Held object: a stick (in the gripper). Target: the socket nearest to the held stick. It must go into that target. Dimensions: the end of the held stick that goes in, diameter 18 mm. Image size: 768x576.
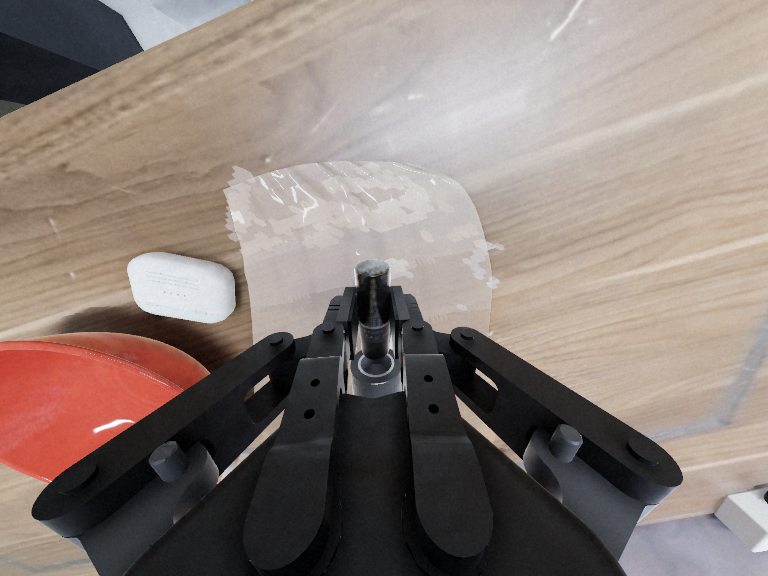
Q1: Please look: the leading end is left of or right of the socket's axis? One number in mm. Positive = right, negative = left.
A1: -0.1
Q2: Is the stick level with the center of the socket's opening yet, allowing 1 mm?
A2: no
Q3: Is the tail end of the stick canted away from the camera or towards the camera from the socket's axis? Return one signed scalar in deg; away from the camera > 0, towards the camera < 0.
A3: -8.7
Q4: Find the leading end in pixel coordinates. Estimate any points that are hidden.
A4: (375, 349)
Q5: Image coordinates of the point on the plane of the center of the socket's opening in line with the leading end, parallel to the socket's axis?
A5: (375, 358)
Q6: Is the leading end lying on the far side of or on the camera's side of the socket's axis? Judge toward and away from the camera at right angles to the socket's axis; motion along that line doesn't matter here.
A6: far side
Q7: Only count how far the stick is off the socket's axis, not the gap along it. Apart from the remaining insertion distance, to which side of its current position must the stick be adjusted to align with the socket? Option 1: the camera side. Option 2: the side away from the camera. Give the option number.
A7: 1
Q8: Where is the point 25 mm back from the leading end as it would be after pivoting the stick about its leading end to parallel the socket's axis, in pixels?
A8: (374, 317)
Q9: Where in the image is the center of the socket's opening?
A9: (376, 362)
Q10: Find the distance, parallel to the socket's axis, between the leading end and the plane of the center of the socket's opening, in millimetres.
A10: 7.6 mm
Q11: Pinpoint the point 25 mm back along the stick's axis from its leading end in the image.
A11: (374, 320)
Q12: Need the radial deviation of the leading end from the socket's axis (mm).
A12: 4.3
